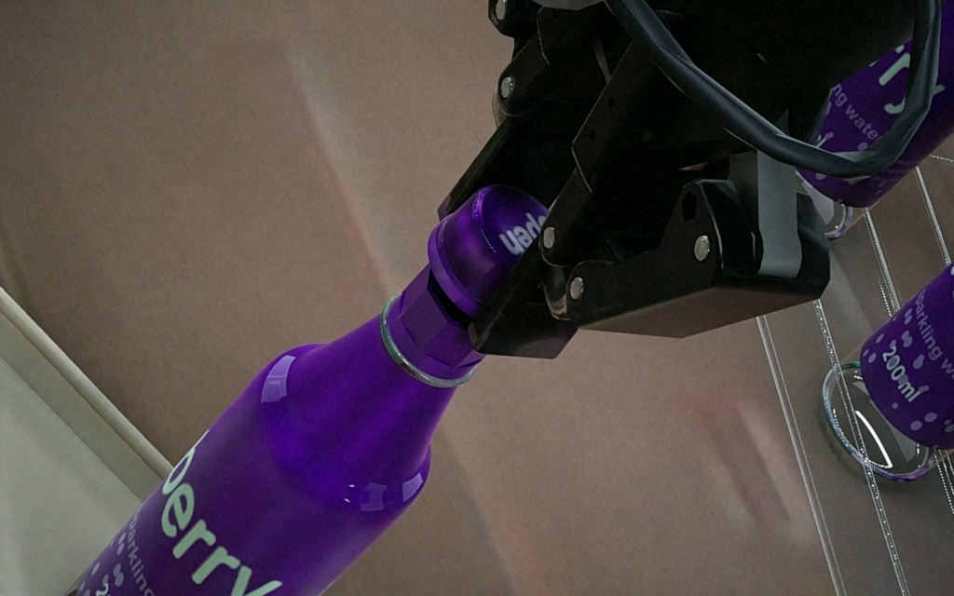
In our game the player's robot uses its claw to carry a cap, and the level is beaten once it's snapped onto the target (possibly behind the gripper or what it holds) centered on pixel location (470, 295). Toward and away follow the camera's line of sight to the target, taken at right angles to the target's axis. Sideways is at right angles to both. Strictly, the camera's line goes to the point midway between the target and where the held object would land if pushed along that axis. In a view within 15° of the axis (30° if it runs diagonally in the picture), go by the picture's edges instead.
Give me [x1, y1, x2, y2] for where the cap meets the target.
[410, 180, 600, 370]
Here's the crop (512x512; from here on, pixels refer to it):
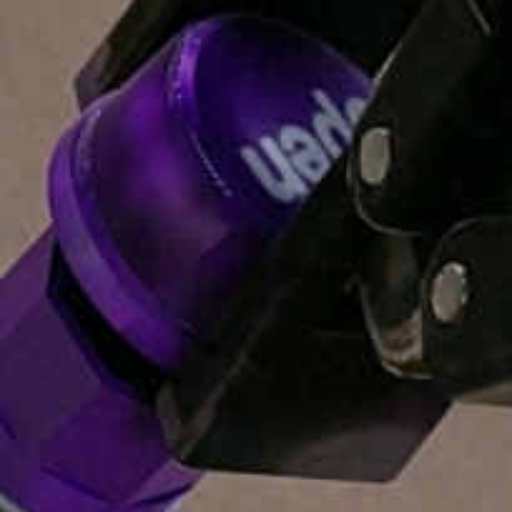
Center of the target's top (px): (164, 310)
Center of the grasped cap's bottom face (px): (186, 253)
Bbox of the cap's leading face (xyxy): [47, 110, 323, 399]
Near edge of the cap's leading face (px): (115, 329)
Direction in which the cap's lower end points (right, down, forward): [-0.60, 0.54, 0.60]
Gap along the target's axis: 4.0 mm
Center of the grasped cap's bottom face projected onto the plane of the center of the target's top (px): (161, 279)
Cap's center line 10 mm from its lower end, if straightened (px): (248, 187)
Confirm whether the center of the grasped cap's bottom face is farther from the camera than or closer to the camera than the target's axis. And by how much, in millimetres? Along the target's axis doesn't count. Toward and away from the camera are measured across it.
2.8 mm farther
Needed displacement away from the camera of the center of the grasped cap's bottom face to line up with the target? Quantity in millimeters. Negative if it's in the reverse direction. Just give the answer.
-2.8
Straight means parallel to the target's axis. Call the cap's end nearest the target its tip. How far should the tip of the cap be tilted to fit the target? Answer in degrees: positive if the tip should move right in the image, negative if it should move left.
+4°
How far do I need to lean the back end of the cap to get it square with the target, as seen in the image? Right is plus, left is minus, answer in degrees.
-4°
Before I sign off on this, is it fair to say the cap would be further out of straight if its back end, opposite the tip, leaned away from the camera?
Yes
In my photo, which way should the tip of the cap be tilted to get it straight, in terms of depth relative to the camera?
Away from the camera
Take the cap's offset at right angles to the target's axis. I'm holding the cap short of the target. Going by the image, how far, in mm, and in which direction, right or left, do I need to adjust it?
2.0 mm, right
